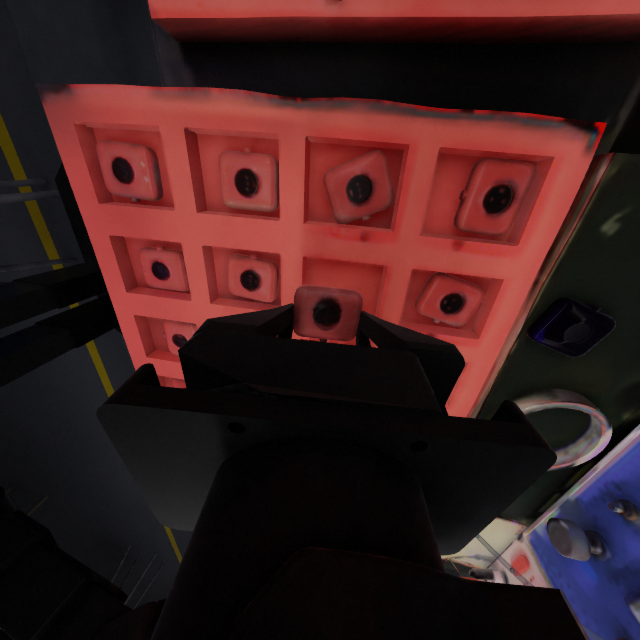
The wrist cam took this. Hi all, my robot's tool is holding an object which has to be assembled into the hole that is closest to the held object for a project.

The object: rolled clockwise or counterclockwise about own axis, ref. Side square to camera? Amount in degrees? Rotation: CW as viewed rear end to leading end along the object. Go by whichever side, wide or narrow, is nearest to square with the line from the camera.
Clockwise, 4°

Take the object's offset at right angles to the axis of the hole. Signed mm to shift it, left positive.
-6.8 mm

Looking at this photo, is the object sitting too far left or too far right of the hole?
It's sitting too far left.

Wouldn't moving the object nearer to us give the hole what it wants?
Yes

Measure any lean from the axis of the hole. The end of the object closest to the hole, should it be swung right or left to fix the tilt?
It should be swung right.
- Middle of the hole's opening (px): [341, 292]
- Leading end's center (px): [326, 311]
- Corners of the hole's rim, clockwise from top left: [302, 255], [389, 265], [376, 325], [300, 315]
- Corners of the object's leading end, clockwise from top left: [295, 282], [364, 290], [354, 336], [293, 330]
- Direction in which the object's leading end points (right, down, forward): [0.05, -0.51, 0.86]
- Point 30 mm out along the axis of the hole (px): [338, 308]
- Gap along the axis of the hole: 35.1 mm
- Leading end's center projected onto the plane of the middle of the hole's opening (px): [332, 292]
